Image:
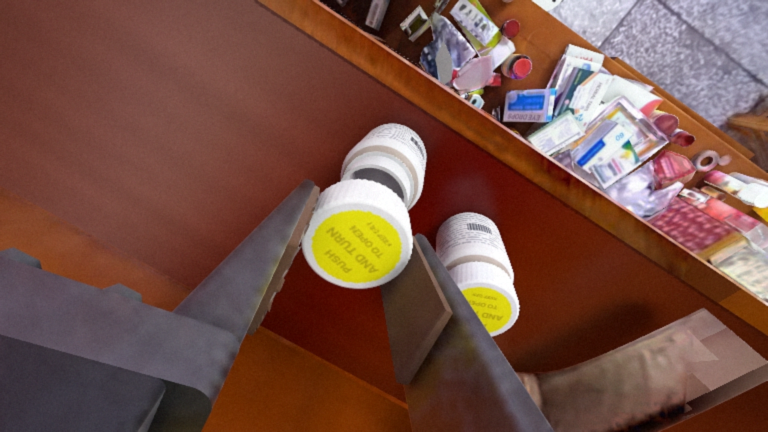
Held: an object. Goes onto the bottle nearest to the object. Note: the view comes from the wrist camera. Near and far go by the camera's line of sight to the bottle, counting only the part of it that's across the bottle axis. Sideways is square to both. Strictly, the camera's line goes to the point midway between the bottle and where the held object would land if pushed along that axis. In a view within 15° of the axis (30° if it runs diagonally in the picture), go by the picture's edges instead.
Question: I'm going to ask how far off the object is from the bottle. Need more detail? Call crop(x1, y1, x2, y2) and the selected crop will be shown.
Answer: crop(280, 130, 450, 300)
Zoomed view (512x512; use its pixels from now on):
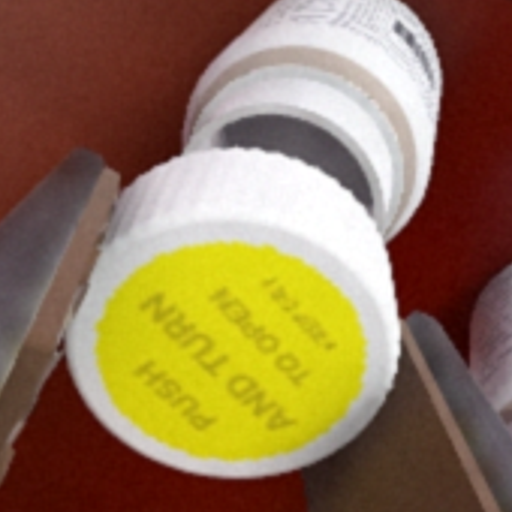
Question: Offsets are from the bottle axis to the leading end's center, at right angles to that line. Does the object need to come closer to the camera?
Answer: Yes.
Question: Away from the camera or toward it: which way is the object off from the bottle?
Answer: away
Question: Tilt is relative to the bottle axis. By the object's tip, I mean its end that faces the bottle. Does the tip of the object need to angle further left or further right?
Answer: Further right
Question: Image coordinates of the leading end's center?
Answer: (240, 286)
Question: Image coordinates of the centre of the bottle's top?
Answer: (276, 207)
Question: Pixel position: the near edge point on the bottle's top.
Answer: (323, 115)
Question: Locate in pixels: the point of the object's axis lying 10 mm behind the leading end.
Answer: (234, 333)
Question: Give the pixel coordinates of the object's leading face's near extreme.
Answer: (302, 160)
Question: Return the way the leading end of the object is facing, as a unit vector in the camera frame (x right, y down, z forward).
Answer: [-0.01, -0.51, 0.86]
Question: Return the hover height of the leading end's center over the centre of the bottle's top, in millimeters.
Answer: 21
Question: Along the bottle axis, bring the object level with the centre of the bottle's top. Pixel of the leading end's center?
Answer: (273, 218)
